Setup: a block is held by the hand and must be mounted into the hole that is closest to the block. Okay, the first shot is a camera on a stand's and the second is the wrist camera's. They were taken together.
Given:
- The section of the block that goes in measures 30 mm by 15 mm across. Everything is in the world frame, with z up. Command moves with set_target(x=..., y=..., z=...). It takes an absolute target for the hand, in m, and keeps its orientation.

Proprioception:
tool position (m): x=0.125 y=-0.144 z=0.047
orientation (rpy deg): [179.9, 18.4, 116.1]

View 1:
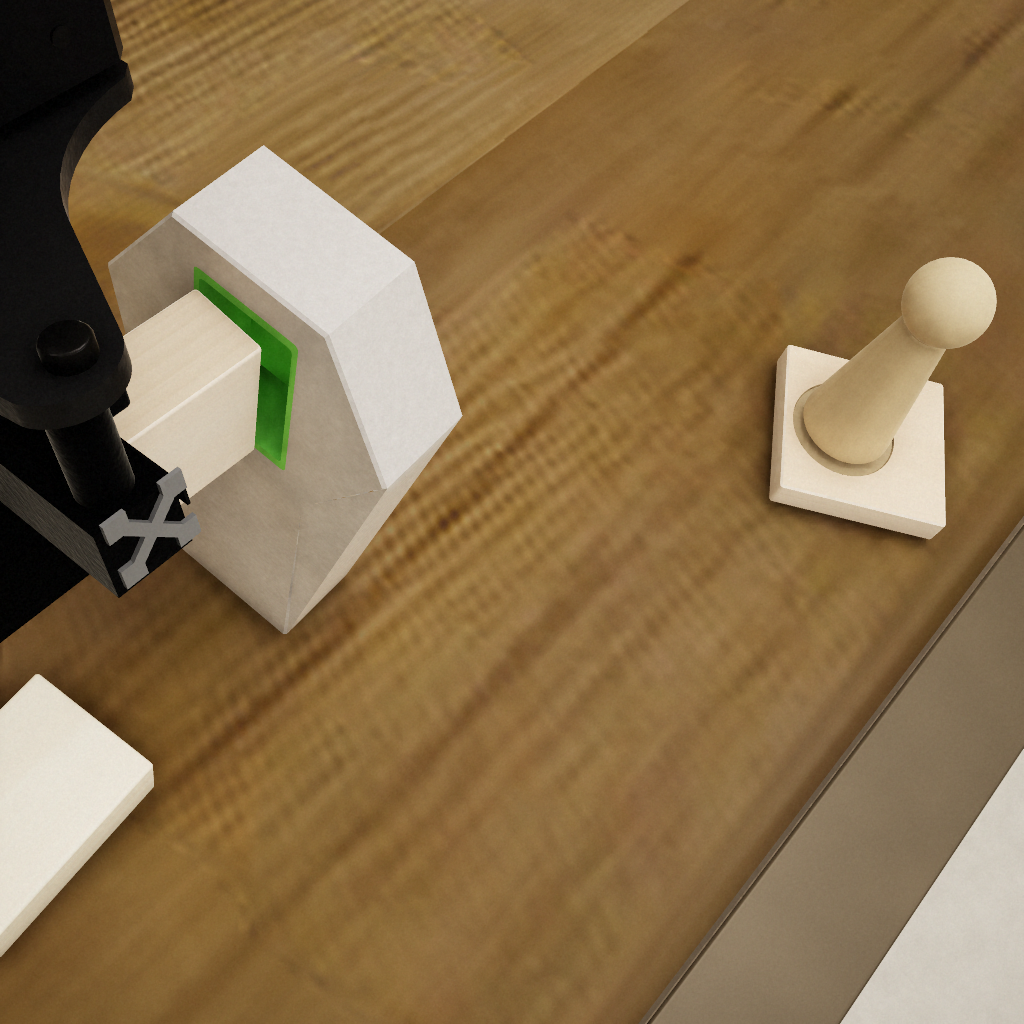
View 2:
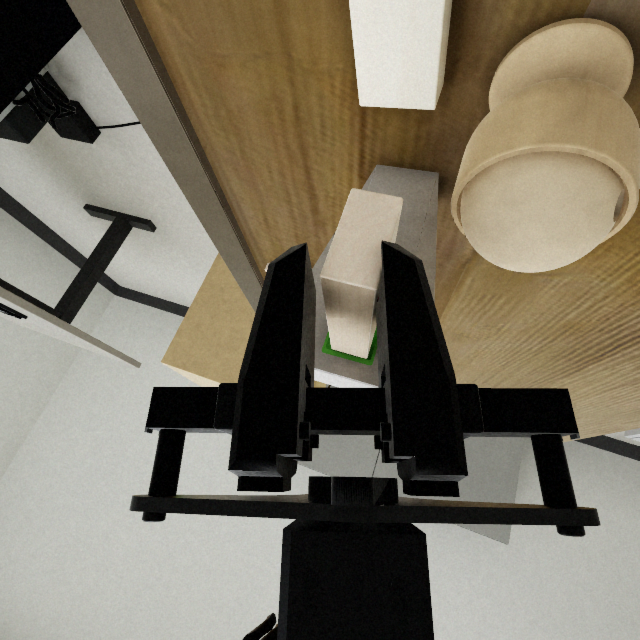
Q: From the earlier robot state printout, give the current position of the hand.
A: x=0.125 y=-0.144 z=0.047

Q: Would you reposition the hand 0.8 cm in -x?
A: set_target(x=0.117, y=-0.144, z=0.047)

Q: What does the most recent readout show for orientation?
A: [179.9, 18.4, 116.1]
